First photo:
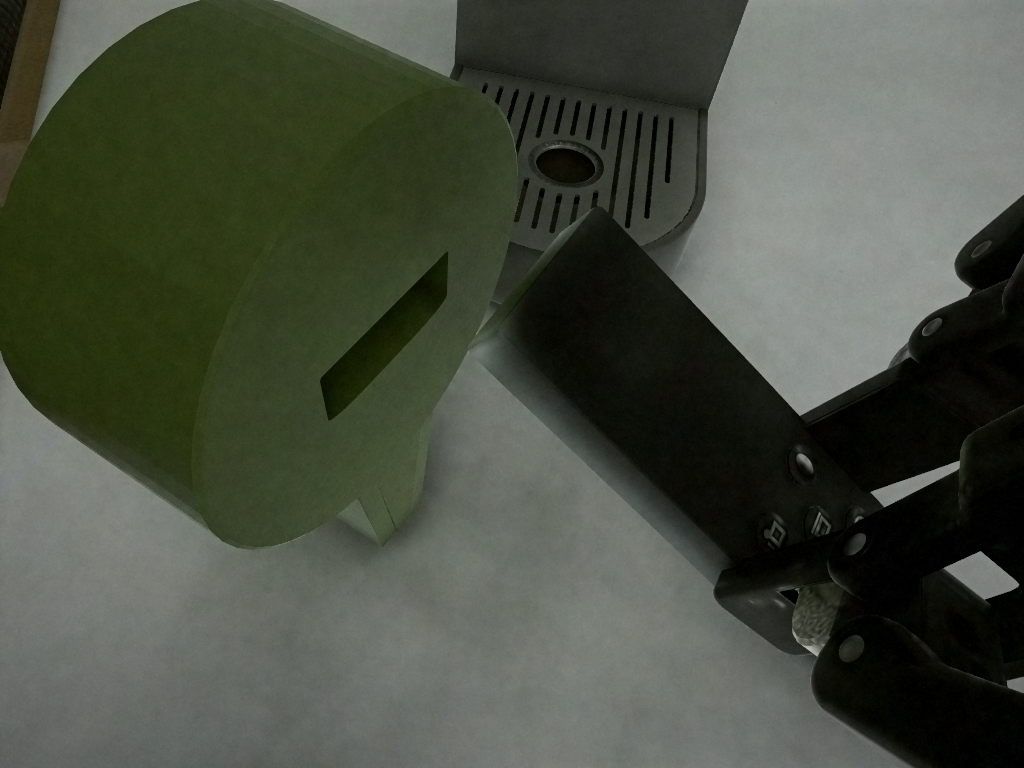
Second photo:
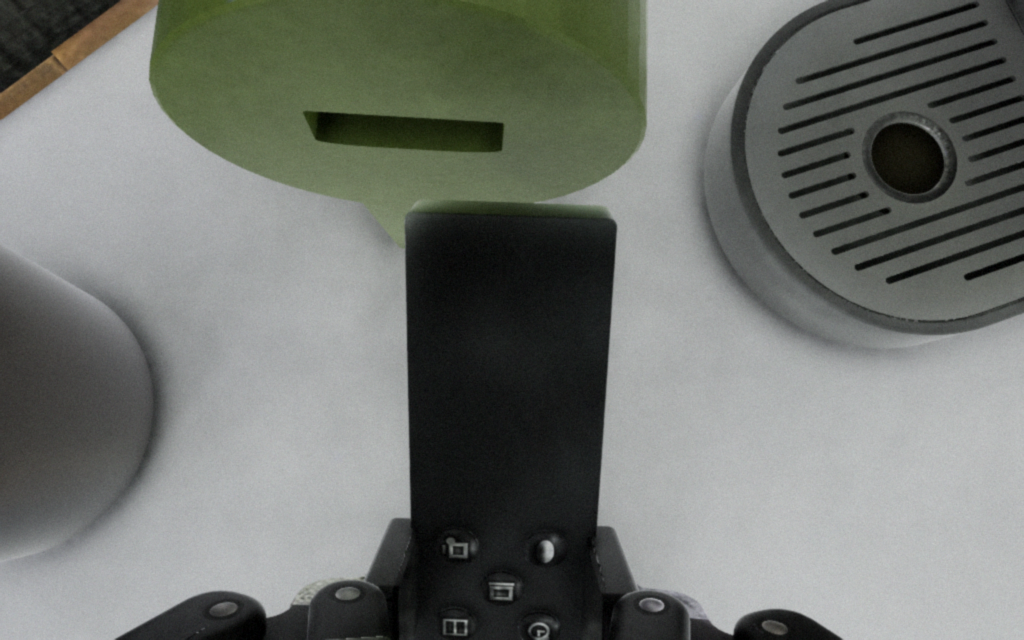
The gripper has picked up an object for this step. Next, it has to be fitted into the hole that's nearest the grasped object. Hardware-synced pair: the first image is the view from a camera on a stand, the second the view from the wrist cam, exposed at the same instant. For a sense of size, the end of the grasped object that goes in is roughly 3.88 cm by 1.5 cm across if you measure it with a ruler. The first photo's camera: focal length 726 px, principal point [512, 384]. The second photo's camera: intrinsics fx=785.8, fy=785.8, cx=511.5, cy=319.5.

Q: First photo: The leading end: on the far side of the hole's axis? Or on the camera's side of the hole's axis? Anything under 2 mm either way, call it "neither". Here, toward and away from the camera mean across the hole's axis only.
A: far side

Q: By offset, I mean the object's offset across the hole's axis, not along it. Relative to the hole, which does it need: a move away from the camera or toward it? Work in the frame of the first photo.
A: toward

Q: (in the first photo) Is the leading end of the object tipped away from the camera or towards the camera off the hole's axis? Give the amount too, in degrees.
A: 26.1 deg towards

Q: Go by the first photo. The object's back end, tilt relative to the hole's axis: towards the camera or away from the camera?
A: away

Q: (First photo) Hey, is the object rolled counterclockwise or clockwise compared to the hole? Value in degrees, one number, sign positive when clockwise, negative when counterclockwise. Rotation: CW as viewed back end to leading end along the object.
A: -3.2

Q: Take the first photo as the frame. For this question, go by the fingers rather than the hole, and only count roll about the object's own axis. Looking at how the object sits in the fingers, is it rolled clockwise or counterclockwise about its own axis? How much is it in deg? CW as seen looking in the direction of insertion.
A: 1.0 deg counterclockwise

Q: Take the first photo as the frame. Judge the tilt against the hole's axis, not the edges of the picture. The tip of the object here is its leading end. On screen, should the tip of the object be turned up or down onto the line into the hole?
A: down

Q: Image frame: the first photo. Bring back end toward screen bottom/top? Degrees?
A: Toward screen top, 15.9°
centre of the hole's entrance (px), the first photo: [390, 335]
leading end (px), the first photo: [531, 274]
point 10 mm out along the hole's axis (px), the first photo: [432, 359]
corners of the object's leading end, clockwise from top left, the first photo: [559, 231], [598, 201], [495, 329], [460, 351]
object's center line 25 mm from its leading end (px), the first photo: [616, 361]
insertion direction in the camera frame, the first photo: [-0.85, -0.47, 0.24]
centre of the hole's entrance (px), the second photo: [406, 133]
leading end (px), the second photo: [511, 207]
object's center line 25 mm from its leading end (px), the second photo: [508, 331]
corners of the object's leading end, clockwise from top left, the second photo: [415, 197], [610, 203], [618, 218], [403, 212]
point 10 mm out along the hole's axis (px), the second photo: [403, 179]
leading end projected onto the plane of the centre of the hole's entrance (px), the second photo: [515, 118]
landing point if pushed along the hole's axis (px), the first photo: [454, 235]

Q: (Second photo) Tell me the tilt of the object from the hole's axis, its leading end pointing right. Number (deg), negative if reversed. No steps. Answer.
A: -3.1

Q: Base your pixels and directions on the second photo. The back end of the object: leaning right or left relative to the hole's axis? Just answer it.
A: right
